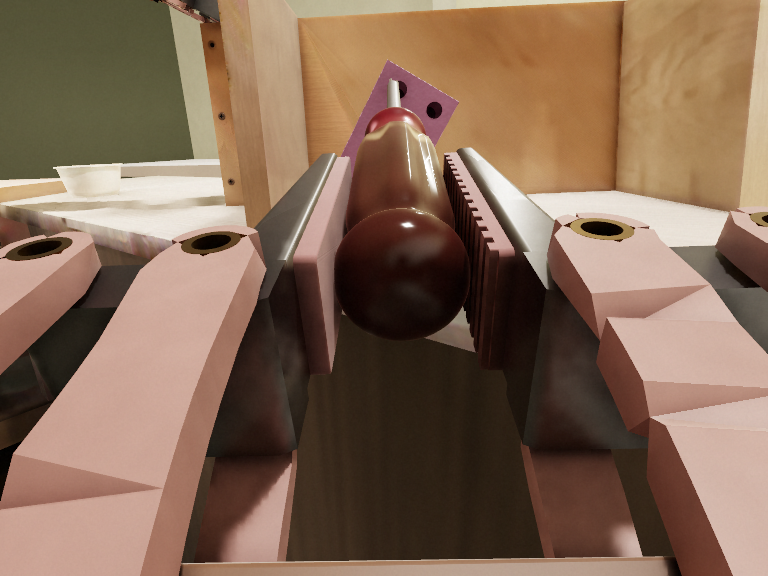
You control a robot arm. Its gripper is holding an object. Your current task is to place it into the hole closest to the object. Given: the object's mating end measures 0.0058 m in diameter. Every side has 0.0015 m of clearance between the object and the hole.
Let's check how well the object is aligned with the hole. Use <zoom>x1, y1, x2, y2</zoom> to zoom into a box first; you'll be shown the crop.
<zoom>350, 30, 450, 130</zoom>
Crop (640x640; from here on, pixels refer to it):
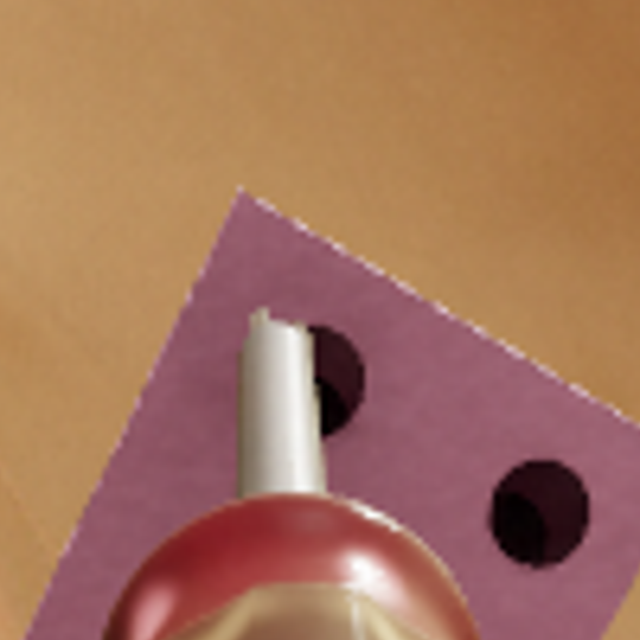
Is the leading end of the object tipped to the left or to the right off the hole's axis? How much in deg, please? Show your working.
Leading end at (274, 341)
50 mm back along its center line: (280, 473)
If it were straight, that would be at (281, 242)
The difference has a component of 0.2 px to the left
At about 15.32 px/mm, that's 0.2 / 15.32 = 0.0 mm
Its rear end leans asin(0.0 / 50) = 0° that way
Answer: 0°
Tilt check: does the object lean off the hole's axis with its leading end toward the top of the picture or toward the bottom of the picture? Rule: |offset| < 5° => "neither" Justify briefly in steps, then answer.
Leading end at (274, 341)
50 mm back along its center line: (280, 473)
If it were straight, that would be at (281, 242)
The difference has a component of 227.7 px toward the bottom of the picture
At about 16.7 px/mm, that's 227.7 / 16.7 = 13.6 mm
Its rear end leans asin(13.6 / 50) = 16° that way, so its leading end points toward the top of the picture
Answer: Up
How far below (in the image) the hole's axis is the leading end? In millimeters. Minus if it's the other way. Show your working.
Leading end at (274, 341), hole at (314, 381)
Gap along the axis ≈ 14.4 mm
Pushed straight in, it lands at (272, 362)
Its miss has a component of 19.7 px toward the top of the picture
Scale that way ≈ 12.7 px/mm
Offset = 19.7 / 12.7 = 1.6 mm
Answer: -1.6
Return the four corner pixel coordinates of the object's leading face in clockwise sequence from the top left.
(254, 300), (311, 319), (292, 380), (237, 362)
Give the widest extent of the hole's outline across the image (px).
112 px
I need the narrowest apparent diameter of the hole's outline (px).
102 px
